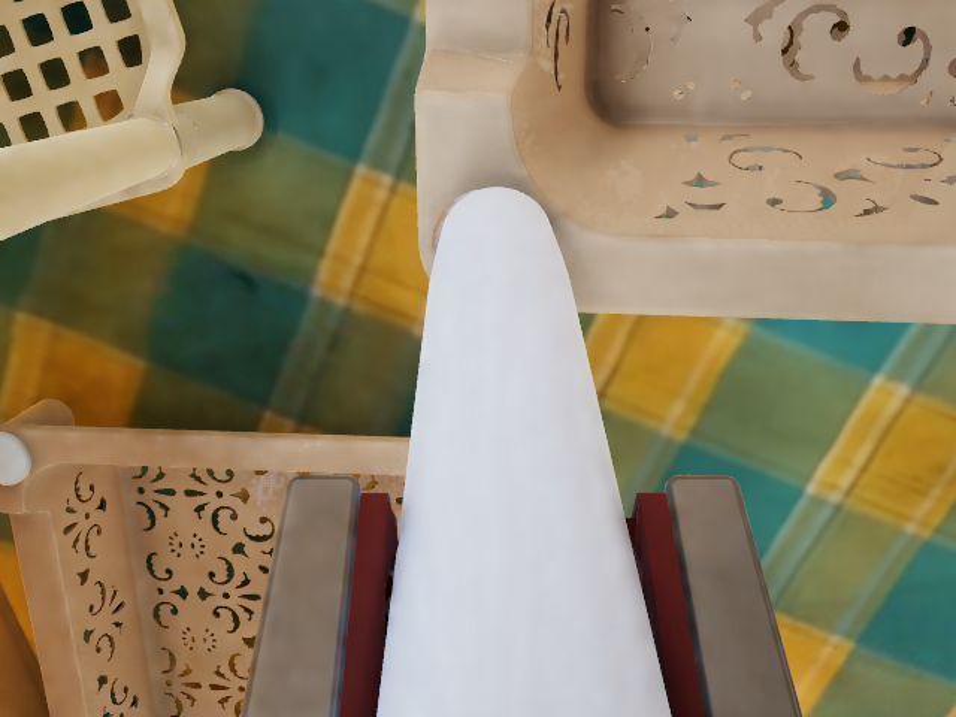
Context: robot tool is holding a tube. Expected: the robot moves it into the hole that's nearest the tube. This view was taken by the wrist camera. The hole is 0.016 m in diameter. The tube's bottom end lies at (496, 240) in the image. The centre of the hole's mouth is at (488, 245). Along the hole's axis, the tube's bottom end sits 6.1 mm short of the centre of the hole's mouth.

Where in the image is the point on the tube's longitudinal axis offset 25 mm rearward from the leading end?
(501, 319)
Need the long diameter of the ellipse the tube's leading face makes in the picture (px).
112
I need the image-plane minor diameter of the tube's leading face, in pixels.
105
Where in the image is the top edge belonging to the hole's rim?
(488, 187)
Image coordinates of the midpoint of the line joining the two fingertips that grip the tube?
(510, 548)
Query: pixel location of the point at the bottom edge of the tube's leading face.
(496, 291)
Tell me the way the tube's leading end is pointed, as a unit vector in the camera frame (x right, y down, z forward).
[0.00, -0.46, 0.89]
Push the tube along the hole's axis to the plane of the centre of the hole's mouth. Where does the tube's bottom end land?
(500, 230)
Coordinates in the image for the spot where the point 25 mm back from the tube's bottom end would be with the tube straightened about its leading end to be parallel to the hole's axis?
(476, 290)
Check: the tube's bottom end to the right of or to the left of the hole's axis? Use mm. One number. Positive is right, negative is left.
1.7
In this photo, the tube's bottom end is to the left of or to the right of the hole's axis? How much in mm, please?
1.7 mm right
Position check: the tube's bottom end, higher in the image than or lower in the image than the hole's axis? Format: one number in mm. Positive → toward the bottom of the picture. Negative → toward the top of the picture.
-2.3
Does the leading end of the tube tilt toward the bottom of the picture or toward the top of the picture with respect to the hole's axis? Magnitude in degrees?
8 degrees up
